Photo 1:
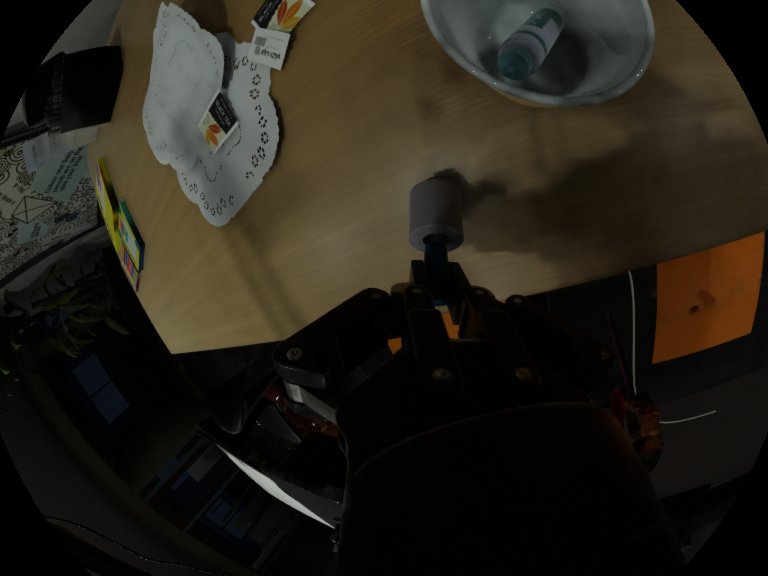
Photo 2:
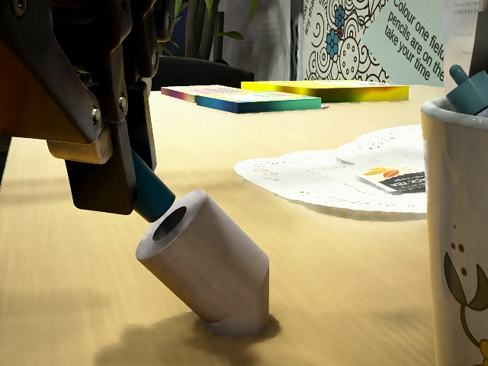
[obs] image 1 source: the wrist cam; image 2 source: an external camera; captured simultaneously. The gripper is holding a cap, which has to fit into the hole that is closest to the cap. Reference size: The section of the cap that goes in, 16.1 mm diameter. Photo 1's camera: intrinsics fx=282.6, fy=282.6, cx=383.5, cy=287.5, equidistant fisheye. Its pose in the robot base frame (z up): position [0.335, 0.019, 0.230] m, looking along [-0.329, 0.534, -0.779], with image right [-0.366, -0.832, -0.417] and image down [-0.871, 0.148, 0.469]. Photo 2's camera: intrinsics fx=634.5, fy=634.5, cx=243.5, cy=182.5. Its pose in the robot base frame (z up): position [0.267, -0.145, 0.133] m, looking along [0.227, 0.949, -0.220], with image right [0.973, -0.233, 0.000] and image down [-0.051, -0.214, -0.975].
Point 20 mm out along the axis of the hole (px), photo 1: x=436, y=269
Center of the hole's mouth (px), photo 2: x=169, y=223
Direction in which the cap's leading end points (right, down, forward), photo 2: [0.67, 0.68, 0.30]
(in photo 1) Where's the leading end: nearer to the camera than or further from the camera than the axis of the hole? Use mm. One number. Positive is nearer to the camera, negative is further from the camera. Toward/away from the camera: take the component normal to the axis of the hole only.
2
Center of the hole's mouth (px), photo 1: x=436, y=240
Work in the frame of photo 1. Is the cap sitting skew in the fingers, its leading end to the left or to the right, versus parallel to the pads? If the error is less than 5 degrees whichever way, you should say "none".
none
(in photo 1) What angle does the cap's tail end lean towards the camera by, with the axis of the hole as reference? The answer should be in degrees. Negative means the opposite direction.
-1
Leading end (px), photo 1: x=435, y=246
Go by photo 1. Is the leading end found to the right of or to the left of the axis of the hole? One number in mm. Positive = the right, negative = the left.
0
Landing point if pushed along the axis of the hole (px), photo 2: x=173, y=219
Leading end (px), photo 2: x=162, y=209
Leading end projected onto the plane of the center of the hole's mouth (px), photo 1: x=435, y=238
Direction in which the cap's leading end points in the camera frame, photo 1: [0.07, -0.94, 0.34]
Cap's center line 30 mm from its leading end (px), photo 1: x=436, y=293
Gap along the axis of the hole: 6 mm
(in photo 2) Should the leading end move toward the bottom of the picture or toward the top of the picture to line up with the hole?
Down
